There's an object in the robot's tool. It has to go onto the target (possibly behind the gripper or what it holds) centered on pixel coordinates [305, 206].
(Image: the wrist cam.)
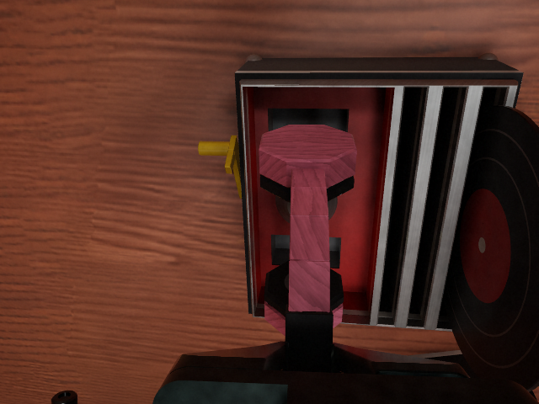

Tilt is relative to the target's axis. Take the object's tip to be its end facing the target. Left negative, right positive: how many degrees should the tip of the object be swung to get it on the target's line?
4°
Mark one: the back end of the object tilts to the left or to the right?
right
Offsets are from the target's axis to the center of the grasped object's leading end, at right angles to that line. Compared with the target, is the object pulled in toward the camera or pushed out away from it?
Pulled in
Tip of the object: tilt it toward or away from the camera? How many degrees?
Away, 3°
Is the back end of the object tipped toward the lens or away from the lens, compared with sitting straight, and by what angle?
Away from the lens, 3°
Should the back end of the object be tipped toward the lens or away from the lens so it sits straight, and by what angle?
Toward the lens, 3°
